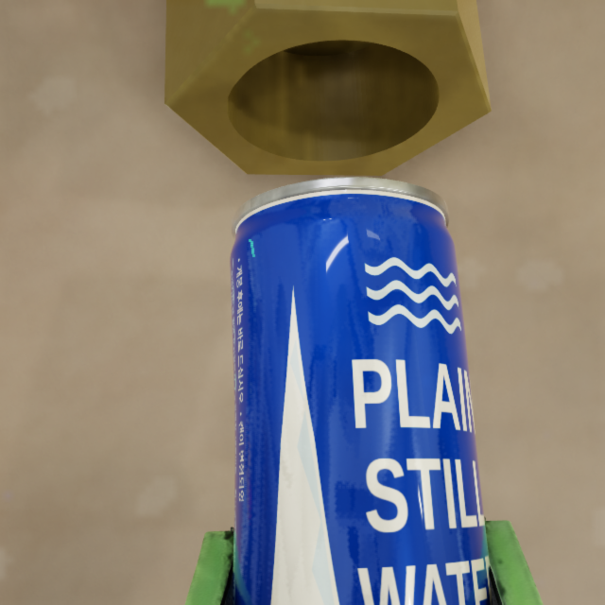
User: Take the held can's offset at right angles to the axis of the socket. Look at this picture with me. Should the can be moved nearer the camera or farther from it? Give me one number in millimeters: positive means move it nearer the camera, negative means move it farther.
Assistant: -4 mm
